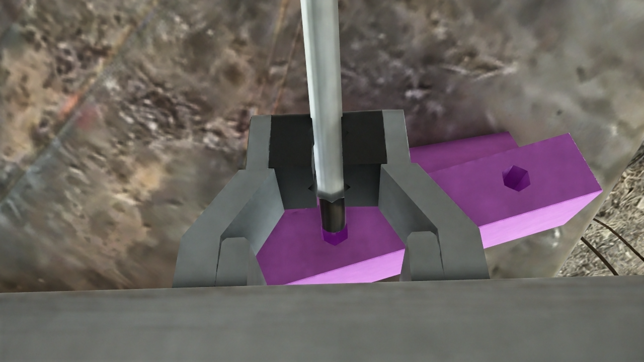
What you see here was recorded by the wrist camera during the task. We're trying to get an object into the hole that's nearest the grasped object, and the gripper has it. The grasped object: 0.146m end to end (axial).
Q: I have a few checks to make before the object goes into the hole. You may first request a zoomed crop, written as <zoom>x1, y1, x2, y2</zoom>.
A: <zoom>220, 162, 420, 362</zoom>
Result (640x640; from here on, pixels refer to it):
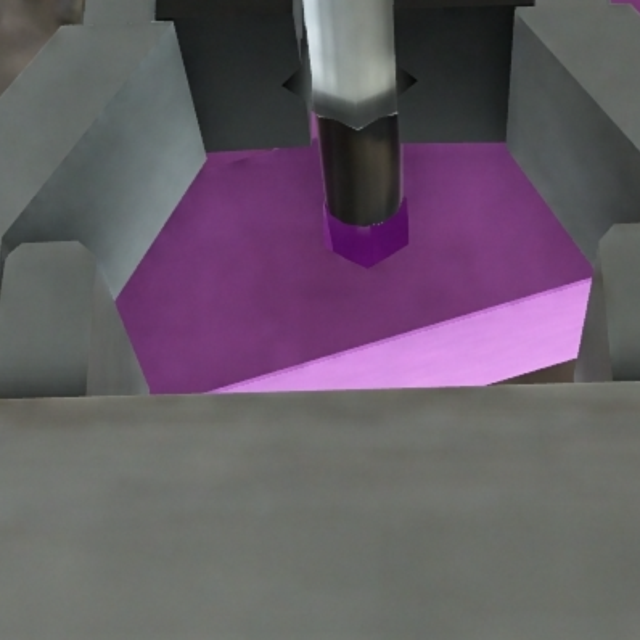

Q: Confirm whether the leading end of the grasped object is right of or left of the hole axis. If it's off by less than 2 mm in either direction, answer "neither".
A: neither

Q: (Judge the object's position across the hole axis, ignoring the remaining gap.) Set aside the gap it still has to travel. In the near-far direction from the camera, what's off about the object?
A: It's too near the camera.

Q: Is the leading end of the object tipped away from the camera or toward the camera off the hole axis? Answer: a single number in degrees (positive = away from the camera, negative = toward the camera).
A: -27

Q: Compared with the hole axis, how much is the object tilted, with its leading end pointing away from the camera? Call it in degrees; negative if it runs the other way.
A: -27
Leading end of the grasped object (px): [364, 207]
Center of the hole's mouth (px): [365, 222]
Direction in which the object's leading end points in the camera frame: [0.06, 0.78, 0.62]
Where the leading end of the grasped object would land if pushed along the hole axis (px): [374, 292]
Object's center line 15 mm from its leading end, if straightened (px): [357, 145]
